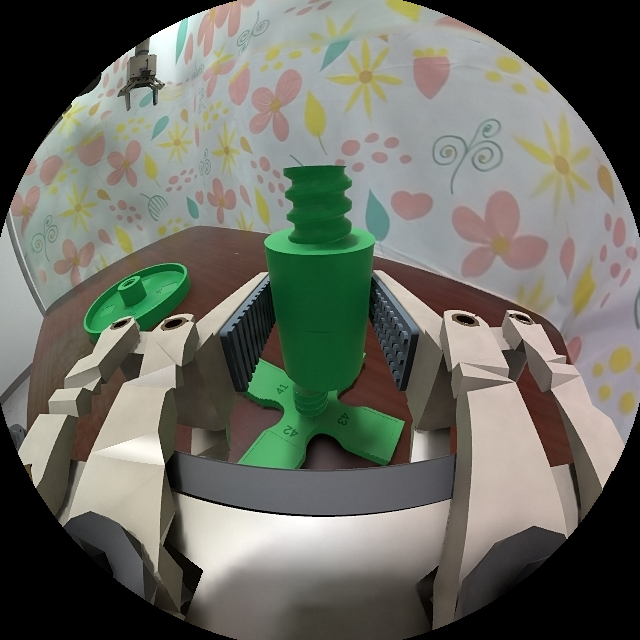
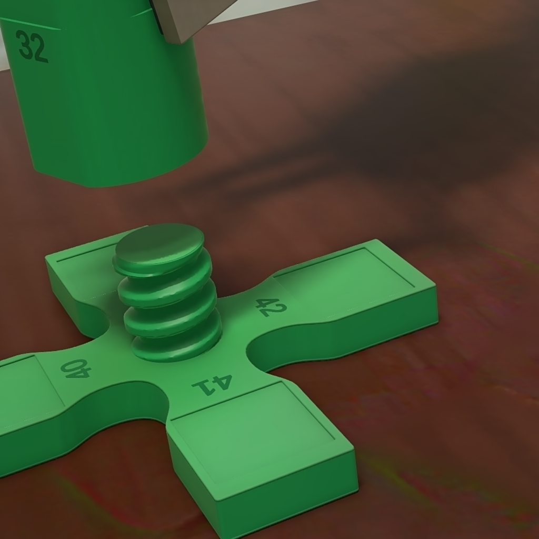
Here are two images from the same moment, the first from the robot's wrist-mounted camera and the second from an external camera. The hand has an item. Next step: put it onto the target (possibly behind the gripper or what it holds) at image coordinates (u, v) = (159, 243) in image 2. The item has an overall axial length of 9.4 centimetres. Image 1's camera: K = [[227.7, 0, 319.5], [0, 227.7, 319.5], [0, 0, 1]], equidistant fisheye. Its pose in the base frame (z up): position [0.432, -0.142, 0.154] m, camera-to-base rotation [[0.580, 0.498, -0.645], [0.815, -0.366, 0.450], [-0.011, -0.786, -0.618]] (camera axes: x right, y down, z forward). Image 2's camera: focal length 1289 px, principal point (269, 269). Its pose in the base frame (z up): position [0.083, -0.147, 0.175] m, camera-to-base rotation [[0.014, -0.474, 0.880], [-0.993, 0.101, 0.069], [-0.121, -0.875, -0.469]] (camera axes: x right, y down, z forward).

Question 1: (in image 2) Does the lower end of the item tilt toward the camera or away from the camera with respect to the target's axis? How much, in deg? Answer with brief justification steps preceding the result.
Lower end at (121, 146)
30 mm back along its center line: (96, 26)
If it were straight, that would be at (97, 24)
The difference has a component of 1.1 px toward the camera
At about 1.27 px/mm, that's 1.1 / 1.27 = 0.9 mm
Its upper end leans asin(0.9 / 30) = 2° that way, so its lower end points away from the camera
Answer: Away, 2 degrees

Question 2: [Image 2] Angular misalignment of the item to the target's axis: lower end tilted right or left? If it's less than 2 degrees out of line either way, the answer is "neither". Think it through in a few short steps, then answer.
Lower end at (121, 146)
30 mm back along its center line: (96, 26)
If it were straight, that would be at (97, 24)
The difference has a component of 1.1 px left
At about 4.45 px/mm, that's 1.1 / 4.45 = 0.2 mm
Its upper end leans asin(0.2 / 30) = 0° that way
Answer: neither

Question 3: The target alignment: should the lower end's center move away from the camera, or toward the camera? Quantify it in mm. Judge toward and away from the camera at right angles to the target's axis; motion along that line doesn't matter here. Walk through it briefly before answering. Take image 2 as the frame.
Image 2: lower end at (121, 146), target at (159, 243)
Image 1: lower end at (323, 360), target at (308, 381)
Let g be the gap along the axis, d the offset away from image 2's camera, and s the offset to the right in image 2
s ≈ -4.7 mm
In image 2 it looks 24.1 mm out along the axis: 0.9 g + 0.44 d = 24.1
In image 1 it looks 11.1 mm out along the axis: 0.59 g - 0.62 d - 0.52 s = 11.1
Solving: g = 22.9 mm, d = 7.9 mm
Answer: Toward, 7.9 mm

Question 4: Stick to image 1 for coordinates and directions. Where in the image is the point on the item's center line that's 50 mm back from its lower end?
(320, 275)

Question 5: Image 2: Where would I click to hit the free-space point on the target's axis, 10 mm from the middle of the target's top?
(152, 206)

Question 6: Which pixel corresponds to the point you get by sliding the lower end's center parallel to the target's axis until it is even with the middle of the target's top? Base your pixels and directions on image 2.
(137, 232)

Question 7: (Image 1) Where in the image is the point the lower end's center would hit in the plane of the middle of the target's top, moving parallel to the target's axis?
(323, 384)

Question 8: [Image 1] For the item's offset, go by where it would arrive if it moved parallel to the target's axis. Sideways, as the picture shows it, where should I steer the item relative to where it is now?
Further left
